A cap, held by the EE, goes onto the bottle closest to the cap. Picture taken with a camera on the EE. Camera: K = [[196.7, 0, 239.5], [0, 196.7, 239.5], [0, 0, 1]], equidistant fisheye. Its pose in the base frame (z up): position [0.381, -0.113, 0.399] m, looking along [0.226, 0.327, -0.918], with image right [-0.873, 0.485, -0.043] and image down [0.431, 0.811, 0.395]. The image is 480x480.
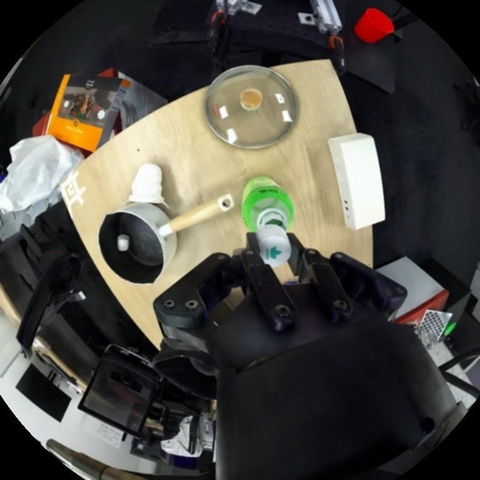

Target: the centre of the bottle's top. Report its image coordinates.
(274, 229)

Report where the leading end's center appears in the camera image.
(269, 239)

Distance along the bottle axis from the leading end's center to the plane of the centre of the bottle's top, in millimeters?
Hard to tell from this far: probably 8 to 28 mm. A closer look would help.

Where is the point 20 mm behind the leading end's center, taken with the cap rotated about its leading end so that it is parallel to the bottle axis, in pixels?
(272, 249)

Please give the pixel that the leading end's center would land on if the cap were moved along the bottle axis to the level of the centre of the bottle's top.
(268, 232)

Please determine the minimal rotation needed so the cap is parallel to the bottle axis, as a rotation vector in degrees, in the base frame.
[9, -1, 0]

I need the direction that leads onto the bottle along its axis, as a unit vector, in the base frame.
[0.00, 0.00, -1.00]

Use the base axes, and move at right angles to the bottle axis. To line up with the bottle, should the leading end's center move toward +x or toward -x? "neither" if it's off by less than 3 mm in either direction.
-x

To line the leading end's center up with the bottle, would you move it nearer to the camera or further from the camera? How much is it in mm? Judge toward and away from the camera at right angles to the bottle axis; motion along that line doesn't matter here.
nearer, 0.6 mm

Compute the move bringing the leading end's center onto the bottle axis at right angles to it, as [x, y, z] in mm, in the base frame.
[-6.5, 0.5, 0.0]

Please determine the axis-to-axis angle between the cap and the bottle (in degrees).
9°
